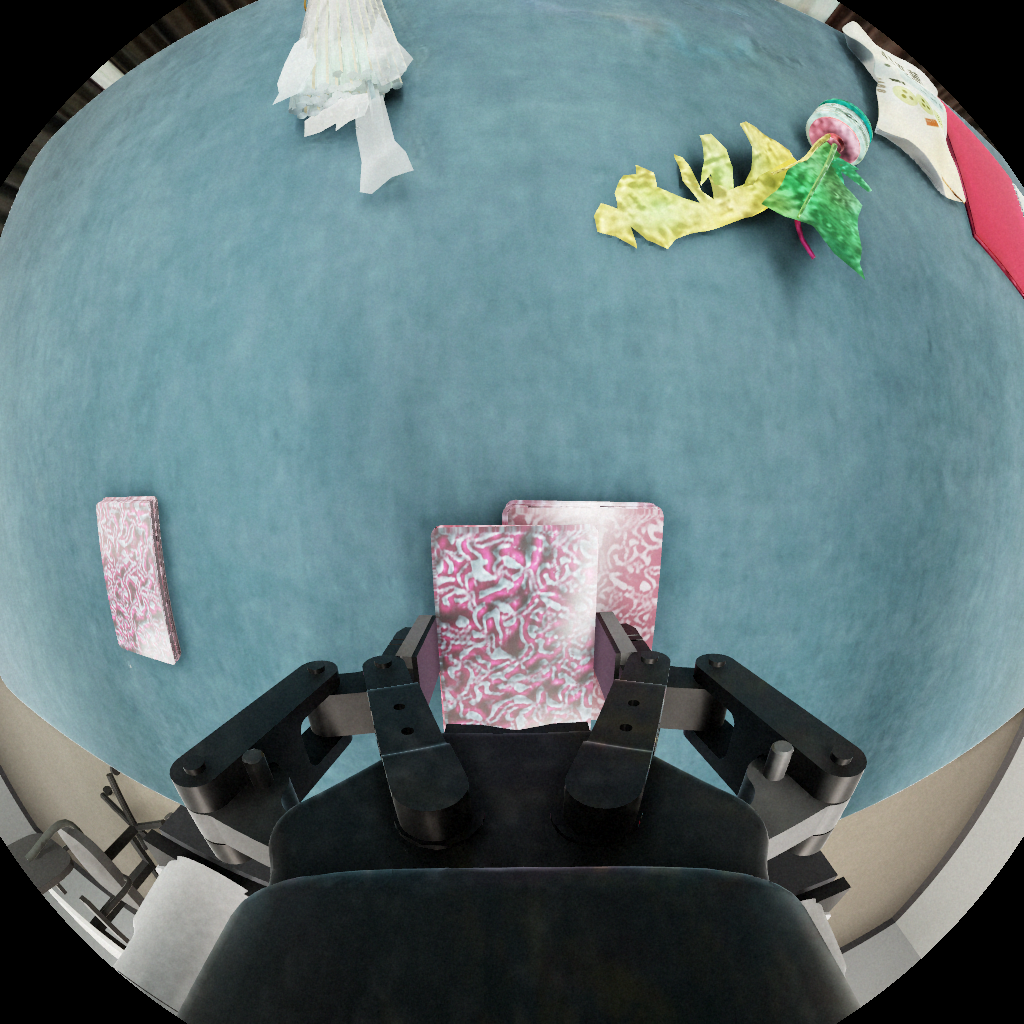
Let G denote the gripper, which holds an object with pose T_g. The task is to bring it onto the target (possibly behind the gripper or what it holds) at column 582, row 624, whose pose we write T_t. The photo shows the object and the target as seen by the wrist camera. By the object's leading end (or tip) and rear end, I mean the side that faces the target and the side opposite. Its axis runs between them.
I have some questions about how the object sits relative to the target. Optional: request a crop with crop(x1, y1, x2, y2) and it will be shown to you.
crop(290, 440, 770, 920)
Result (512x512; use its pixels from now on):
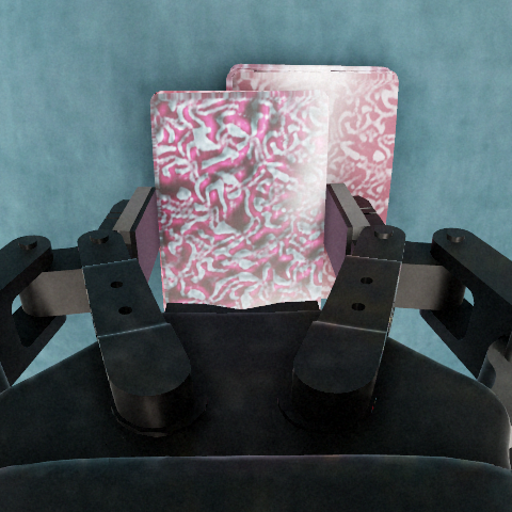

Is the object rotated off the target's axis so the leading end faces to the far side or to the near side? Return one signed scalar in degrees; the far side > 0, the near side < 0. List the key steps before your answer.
If it were straight, the object would be seen about 25° from end-on
It's seen about 24° from end-on
Its rear end leans 25 - 24 = 1° to the near side, so its leading end points to the far side
Answer: 1

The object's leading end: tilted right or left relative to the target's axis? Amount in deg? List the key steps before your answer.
Leading end at [240, 219]
10 mm back along its center line: [240, 231]
If it were straight, that would be at [240, 232]
The difference has a component of 0.4 px right
At about 3.05 px/mm, that's 0.4 / 3.05 = 0.1 mm
Its rear end leans asin(0.1 / 10) = 1° that way, so its leading end points left
Answer: left, 1°

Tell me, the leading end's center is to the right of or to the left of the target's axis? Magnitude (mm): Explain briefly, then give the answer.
Leading end at [240, 219], target at [311, 197]
Gap along the axis ≈ 5.2 mm
Pushed straight on, it lands at [240, 213]
Its miss has a component of 72.5 px left
Scale that way ≈ 2.81 px/mm
Offset = 72.5 / 2.81 = 25.8 mm
Answer: left, 25.8 mm

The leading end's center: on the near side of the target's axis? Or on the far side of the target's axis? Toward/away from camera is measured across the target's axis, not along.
far side

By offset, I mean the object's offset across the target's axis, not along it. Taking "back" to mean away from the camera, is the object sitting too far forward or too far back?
too far back

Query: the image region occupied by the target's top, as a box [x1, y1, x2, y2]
[228, 70, 400, 300]

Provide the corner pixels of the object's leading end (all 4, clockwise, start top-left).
[152, 91], [329, 91], [316, 320], [165, 320]

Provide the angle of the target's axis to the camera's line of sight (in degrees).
24°

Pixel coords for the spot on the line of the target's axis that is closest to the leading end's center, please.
[313, 202]
